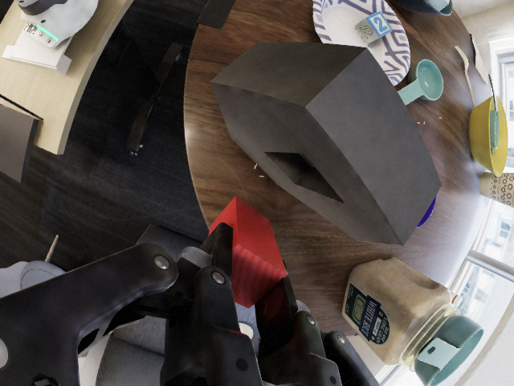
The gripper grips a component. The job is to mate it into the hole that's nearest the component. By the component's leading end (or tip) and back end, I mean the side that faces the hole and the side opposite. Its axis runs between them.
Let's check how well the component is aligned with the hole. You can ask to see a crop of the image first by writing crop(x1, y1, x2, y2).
crop(170, 70, 420, 320)
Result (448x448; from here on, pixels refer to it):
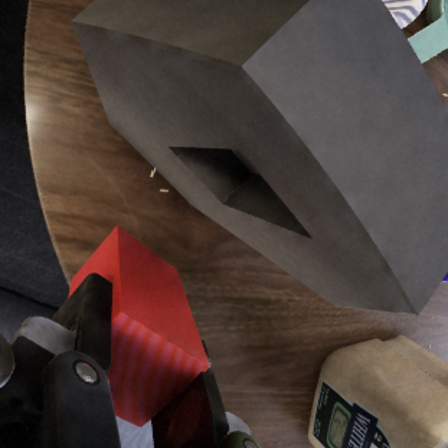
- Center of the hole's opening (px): (228, 184)
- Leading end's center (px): (156, 284)
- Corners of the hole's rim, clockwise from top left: (167, 146), (238, 149), (313, 239), (222, 204)
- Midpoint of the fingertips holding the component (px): (131, 329)
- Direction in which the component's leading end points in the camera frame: [0.64, -0.74, -0.19]
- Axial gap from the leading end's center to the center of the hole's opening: 38 mm
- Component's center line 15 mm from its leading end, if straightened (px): (123, 319)
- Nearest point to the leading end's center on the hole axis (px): (144, 273)
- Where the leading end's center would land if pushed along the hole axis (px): (239, 195)
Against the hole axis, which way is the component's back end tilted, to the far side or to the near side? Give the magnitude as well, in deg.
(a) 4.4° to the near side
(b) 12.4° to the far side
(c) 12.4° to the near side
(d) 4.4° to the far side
b
